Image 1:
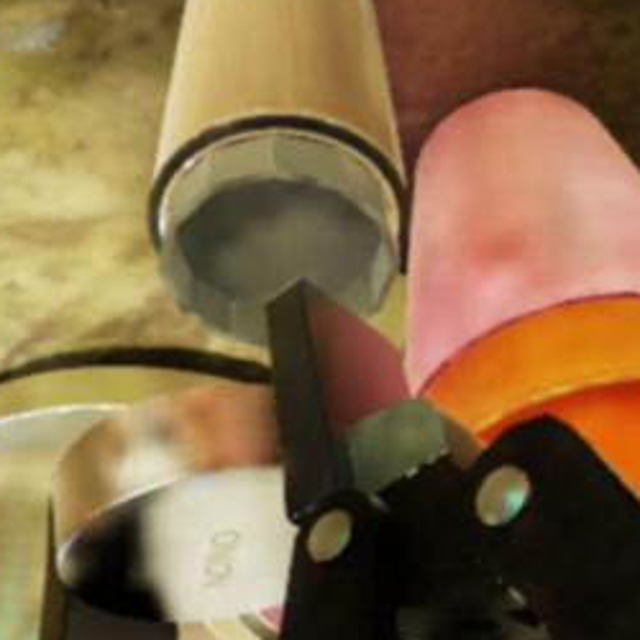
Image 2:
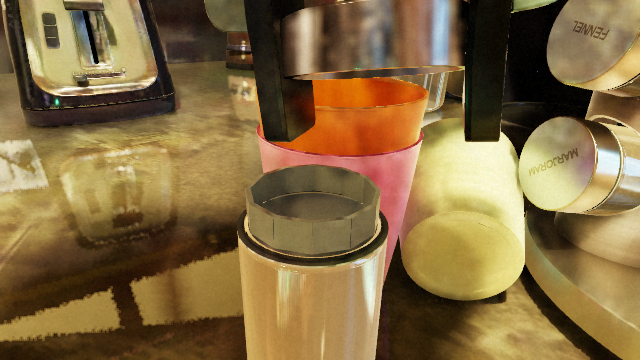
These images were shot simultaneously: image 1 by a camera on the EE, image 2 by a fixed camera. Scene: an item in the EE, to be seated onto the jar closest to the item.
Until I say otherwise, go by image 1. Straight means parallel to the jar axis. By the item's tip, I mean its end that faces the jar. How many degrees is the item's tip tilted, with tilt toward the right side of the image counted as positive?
-12°
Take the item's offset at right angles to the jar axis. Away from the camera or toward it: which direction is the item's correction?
Toward the camera.
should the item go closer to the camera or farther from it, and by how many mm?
closer to the camera, 11 mm
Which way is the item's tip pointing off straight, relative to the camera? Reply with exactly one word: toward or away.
toward
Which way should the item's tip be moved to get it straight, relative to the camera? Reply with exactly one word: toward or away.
away
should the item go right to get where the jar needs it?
yes
